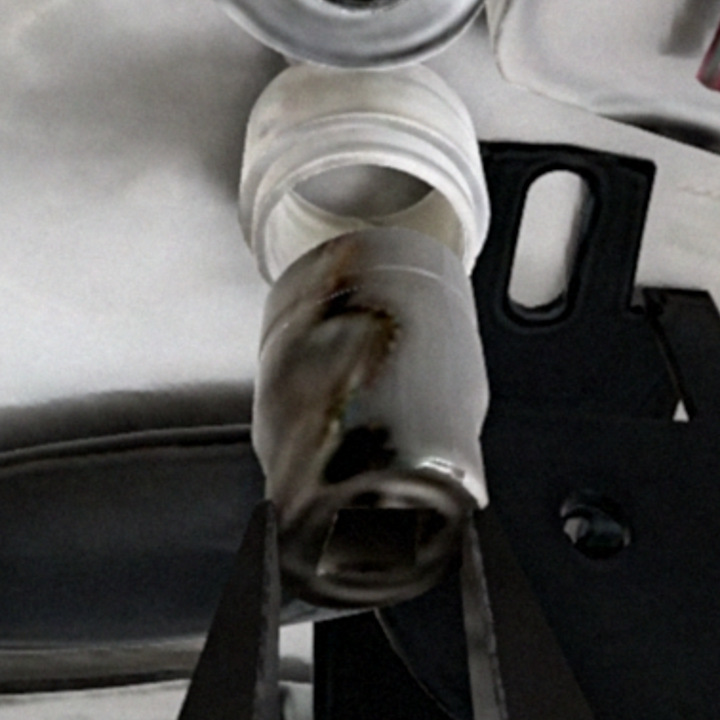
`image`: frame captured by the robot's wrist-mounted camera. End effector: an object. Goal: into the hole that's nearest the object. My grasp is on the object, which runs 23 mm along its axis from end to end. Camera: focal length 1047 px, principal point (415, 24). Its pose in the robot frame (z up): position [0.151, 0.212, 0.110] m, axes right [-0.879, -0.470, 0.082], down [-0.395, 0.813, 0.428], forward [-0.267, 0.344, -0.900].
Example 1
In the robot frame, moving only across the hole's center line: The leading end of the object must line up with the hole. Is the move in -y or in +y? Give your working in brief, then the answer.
Move right ≈ 0.4 mm, along [-0.87, -0.49, 0.00]
Move away from the camera ≈ 4.6 mm, along [-0.49, 0.87, 0.00]
y: 0.4 × -0.49 + 4.6 × 0.87 = 3.8 mm
Final answer: +y
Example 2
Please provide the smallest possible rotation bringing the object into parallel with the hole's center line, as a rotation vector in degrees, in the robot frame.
[4, 2, 0]
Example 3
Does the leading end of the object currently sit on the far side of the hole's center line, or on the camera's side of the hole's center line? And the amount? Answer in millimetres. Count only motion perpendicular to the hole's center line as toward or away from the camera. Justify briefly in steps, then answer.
Leading end at (363, 306), hole at (364, 246)
Gap along the axis ≈ 14.9 mm
Pushed straight in, it lands at (358, 211)
Its miss has a component of 36.0 px towards the camera
Scale that way ≈ 7.75 px/mm
Offset = 36.0 / 7.75 = 4.6 mm
Final answer: Camera's side, 4.6 mm
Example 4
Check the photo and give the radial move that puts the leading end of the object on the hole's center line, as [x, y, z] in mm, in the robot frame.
[-2.7, 3.8, 0.0]
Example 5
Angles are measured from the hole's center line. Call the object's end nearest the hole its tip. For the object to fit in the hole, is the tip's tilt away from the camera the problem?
No
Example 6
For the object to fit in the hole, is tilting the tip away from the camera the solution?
Yes
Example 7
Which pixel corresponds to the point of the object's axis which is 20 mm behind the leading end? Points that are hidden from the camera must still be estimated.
(373, 498)
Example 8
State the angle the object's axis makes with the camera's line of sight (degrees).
44°
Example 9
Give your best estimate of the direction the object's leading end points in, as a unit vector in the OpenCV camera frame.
[-0.08, -0.49, 0.87]
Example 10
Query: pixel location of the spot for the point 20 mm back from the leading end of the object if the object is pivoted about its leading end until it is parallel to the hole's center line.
(373, 485)
